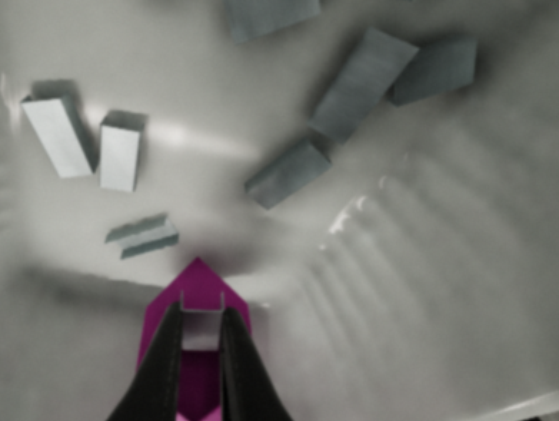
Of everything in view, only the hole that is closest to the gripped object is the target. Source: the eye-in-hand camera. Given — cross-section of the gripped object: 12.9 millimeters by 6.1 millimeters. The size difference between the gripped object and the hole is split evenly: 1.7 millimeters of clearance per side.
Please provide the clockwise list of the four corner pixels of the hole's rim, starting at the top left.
(175, 324), (216, 323), (217, 351), (173, 352)
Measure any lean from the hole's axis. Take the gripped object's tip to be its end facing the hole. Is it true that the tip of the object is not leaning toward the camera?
Yes
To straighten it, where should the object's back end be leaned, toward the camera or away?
It should be leaned away from the camera.
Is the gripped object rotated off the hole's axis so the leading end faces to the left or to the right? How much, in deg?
left, 5°
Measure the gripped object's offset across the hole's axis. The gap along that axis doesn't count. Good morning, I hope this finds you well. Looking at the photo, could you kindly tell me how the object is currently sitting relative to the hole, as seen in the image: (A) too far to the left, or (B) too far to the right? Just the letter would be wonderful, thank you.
B
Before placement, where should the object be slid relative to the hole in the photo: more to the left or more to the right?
It should be slid more to the left.
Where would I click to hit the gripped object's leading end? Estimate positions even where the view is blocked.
(200, 340)
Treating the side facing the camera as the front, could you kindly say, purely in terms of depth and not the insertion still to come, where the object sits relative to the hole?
In front of it
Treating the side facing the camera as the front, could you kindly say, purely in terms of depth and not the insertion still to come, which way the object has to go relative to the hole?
Toward the back
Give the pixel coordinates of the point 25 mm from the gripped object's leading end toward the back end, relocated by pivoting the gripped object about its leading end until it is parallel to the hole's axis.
(194, 305)
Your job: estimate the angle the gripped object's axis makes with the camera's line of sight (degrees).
20°
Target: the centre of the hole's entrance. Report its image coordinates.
(195, 337)
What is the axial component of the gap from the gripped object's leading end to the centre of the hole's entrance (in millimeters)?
4.6 mm
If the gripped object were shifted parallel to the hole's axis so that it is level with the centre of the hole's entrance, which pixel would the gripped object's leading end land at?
(201, 345)
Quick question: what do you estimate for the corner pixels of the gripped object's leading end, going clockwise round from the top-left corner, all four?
(183, 330), (218, 331), (218, 350), (182, 349)
